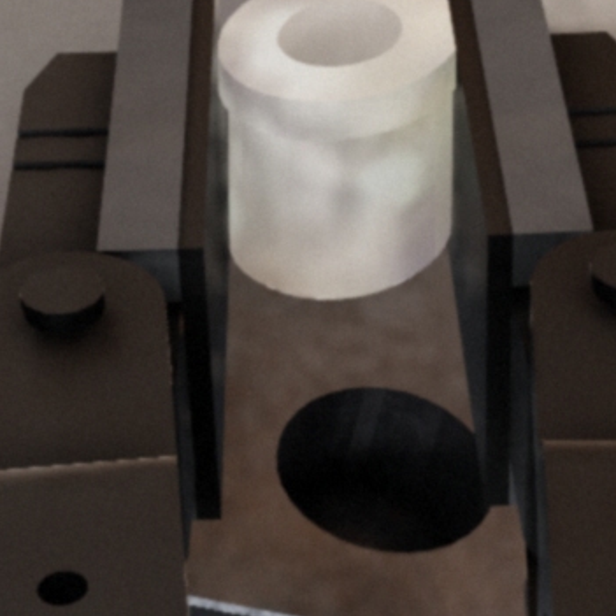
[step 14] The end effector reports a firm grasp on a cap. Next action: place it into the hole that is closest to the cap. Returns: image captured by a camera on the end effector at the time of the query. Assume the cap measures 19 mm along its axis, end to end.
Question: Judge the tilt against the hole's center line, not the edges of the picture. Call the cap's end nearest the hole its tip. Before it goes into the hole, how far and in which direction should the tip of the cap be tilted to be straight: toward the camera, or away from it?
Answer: 4° away from the camera
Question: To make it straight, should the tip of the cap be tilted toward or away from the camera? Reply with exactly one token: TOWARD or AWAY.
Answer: AWAY
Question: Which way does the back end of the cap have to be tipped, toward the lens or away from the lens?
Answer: Toward the lens
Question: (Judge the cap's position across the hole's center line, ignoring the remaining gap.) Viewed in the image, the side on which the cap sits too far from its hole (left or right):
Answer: Left
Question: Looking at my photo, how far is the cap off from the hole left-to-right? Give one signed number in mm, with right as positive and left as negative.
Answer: -8.3 mm
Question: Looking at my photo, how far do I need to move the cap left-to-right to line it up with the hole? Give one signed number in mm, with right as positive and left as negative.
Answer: +8.3 mm
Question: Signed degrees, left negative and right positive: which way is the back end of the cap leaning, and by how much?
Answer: -12°
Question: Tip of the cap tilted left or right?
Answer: Right
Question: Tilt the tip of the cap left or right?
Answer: Left
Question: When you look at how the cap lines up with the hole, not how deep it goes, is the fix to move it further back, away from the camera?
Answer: Yes
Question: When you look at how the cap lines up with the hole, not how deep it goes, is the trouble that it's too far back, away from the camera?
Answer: No
